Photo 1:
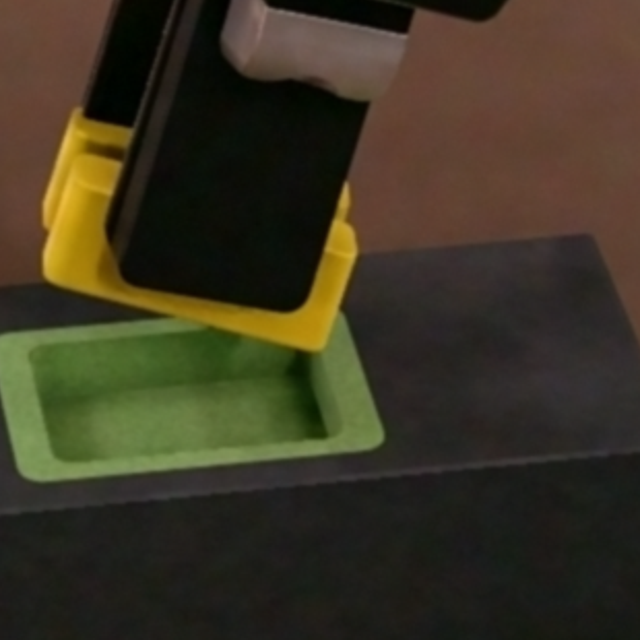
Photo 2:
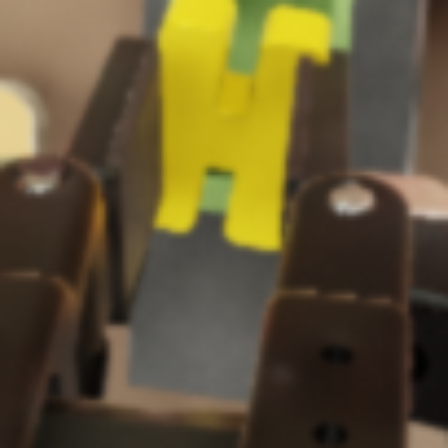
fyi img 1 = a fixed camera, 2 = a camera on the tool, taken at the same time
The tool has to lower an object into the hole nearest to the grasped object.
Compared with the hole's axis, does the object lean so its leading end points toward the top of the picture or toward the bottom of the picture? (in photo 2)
Up
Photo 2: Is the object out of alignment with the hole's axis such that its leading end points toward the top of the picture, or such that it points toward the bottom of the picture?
Up
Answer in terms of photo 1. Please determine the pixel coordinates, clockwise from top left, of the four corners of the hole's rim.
(25, 345), (309, 319), (348, 436), (54, 464)
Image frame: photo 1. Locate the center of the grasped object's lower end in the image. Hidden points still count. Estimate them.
(181, 278)
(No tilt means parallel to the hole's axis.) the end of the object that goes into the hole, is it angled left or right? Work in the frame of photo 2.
left
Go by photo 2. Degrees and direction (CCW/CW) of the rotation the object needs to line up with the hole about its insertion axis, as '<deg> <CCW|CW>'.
9 CCW
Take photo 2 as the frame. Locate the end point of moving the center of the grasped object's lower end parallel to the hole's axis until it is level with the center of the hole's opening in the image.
(255, 85)
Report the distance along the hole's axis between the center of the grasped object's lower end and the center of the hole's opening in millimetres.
15.2 mm
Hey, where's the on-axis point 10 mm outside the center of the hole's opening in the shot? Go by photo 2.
(241, 97)
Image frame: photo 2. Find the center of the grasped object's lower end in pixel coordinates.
(235, 100)
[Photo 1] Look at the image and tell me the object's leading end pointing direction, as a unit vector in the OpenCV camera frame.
[-0.30, 0.88, 0.36]
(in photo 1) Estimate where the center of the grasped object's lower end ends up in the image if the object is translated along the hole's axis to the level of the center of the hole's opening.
(180, 390)
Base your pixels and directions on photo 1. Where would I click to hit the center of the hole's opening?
(184, 390)
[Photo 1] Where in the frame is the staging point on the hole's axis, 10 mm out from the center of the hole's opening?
(185, 317)
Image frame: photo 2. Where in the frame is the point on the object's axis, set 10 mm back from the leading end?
(227, 133)
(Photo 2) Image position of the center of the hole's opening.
(254, 88)
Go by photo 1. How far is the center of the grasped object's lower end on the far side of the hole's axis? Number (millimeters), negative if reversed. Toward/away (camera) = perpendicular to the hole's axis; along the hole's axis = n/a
0.1
